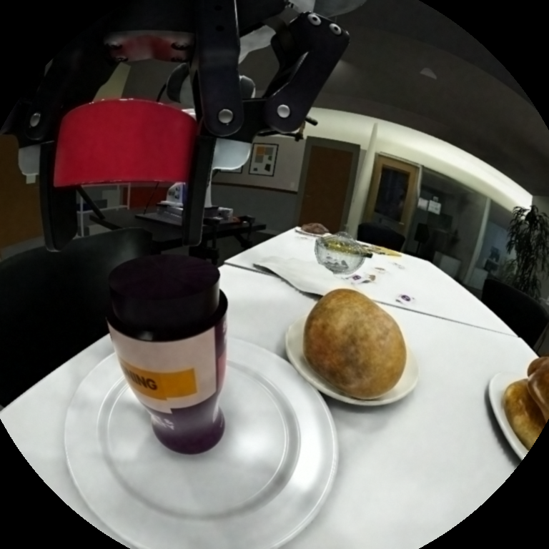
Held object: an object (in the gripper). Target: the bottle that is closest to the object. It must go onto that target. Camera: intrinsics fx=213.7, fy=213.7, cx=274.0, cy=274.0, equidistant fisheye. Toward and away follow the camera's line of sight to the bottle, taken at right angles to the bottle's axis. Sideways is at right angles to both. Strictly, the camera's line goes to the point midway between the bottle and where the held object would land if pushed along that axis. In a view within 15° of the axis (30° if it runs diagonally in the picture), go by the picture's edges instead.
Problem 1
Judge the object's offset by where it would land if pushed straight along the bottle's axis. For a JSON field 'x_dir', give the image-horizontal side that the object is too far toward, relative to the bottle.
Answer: left
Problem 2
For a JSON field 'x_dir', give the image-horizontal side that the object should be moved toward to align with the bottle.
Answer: right
